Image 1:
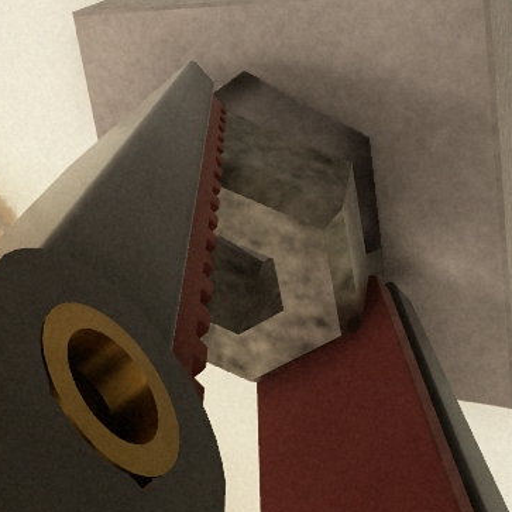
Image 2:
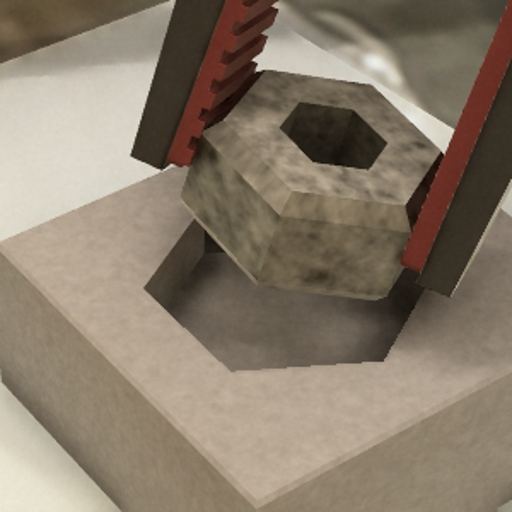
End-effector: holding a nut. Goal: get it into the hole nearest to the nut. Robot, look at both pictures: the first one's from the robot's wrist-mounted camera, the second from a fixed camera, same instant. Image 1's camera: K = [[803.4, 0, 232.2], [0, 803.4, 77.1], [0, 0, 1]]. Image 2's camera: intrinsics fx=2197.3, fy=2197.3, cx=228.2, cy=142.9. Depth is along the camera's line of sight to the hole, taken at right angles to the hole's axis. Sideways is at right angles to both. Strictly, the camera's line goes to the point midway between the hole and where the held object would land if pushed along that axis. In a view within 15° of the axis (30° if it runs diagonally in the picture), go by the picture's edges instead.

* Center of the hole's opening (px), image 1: (263, 197)
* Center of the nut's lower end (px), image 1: (253, 216)
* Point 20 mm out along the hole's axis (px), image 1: (200, 262)
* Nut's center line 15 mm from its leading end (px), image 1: (228, 283)
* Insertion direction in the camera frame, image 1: [0.43, -0.29, 0.85]
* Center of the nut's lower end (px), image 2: (301, 225)
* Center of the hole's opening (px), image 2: (290, 279)
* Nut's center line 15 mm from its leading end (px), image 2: (332, 138)
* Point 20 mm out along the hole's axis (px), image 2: (296, 163)
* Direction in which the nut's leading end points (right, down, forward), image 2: [-0.25, 0.78, 0.57]
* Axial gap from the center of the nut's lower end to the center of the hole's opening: 8 mm
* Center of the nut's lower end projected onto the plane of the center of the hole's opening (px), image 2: (299, 269)
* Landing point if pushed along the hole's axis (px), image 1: (275, 193)
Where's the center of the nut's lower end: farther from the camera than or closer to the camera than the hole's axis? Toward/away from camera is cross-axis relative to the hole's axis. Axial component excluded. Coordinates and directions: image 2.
Farther
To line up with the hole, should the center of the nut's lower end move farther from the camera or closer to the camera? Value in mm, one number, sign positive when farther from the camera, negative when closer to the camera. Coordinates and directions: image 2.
-2
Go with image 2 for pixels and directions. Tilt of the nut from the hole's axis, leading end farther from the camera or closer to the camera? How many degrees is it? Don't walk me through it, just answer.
Closer, 2°
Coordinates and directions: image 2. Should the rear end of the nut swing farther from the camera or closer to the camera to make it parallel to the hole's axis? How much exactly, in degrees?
Closer, 2°
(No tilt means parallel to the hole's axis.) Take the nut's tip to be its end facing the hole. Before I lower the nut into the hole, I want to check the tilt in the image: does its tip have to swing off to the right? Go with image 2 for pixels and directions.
Yes
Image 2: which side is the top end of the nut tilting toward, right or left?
right
